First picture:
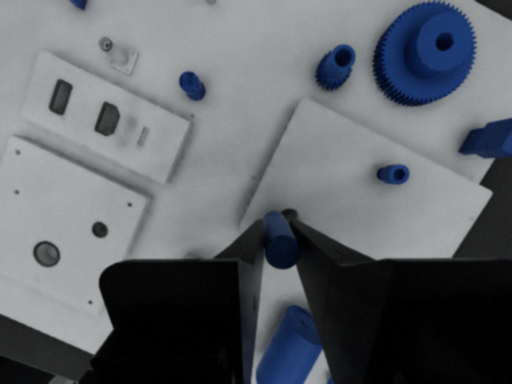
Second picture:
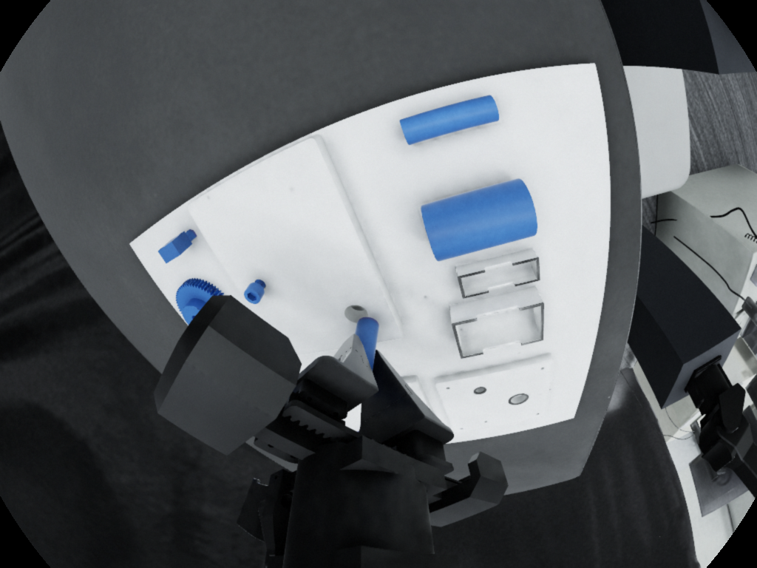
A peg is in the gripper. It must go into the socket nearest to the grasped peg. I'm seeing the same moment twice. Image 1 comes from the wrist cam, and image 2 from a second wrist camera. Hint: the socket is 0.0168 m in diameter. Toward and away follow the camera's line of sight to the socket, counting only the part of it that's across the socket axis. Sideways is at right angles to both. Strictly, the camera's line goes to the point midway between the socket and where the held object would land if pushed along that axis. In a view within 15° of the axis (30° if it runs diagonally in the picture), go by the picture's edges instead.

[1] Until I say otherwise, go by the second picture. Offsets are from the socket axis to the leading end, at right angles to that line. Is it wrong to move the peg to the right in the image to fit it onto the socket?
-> Yes

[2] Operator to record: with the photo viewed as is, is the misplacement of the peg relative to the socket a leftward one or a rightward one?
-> Rightward

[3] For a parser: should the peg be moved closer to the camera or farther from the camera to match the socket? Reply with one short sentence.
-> It should be moved closer to the camera.

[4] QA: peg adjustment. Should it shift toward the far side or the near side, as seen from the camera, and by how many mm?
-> Near side, 6 mm
